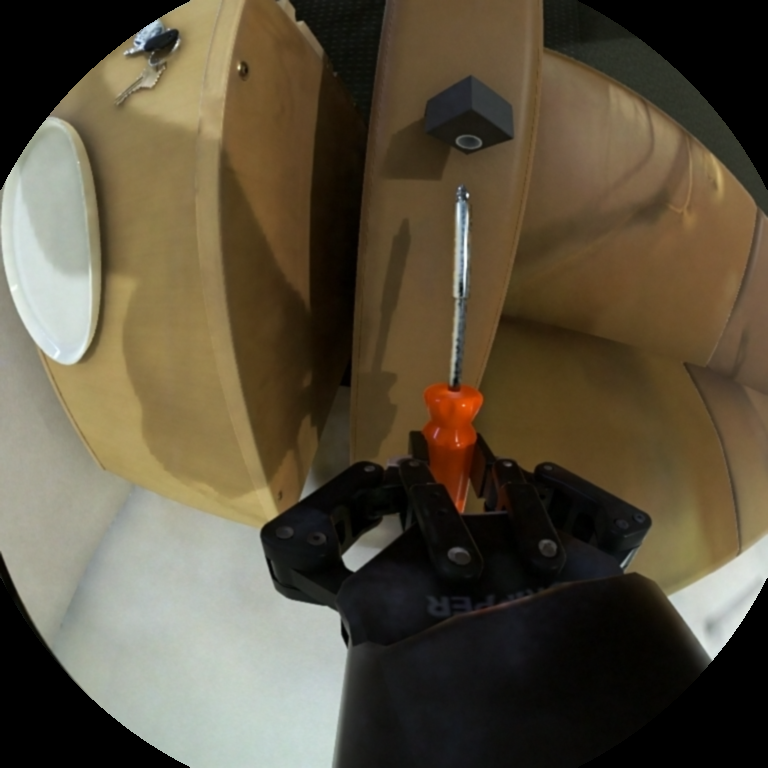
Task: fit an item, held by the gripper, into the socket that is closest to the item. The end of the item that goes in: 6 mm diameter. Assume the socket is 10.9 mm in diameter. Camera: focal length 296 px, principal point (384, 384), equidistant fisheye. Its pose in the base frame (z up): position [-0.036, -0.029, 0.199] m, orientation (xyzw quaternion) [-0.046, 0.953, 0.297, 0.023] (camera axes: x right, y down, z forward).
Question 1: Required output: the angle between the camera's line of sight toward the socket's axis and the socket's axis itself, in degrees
56°
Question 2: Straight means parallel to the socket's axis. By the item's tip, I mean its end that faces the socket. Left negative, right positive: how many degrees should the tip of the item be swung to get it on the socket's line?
3°
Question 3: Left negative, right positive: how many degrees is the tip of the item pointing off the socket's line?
-3°
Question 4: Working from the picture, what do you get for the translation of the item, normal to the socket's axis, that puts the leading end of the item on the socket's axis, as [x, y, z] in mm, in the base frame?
[-2.0, -1.3, 3.5]
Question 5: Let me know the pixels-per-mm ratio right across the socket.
2.0
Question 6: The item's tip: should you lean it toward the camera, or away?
away
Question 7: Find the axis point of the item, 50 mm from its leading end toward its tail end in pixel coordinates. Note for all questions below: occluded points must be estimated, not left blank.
(461, 282)
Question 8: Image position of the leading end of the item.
(462, 184)
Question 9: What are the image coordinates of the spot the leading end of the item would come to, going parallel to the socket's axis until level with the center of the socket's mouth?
(463, 144)
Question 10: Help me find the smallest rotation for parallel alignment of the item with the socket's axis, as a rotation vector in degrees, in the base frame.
[3, 1, -4]
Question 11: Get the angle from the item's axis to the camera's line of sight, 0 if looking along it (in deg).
68°
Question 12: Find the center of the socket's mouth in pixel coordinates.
(468, 142)
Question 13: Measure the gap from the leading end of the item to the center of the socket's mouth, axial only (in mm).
24 mm
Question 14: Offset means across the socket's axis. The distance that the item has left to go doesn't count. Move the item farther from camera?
No
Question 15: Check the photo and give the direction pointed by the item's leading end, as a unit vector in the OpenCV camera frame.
[0.02, -0.95, -0.30]
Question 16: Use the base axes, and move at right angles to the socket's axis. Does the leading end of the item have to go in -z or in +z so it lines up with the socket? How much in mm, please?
+z, 4 mm
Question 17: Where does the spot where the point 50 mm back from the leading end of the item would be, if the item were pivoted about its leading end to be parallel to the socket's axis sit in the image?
(454, 280)
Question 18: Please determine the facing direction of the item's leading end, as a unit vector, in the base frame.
[0.07, -0.95, -0.30]
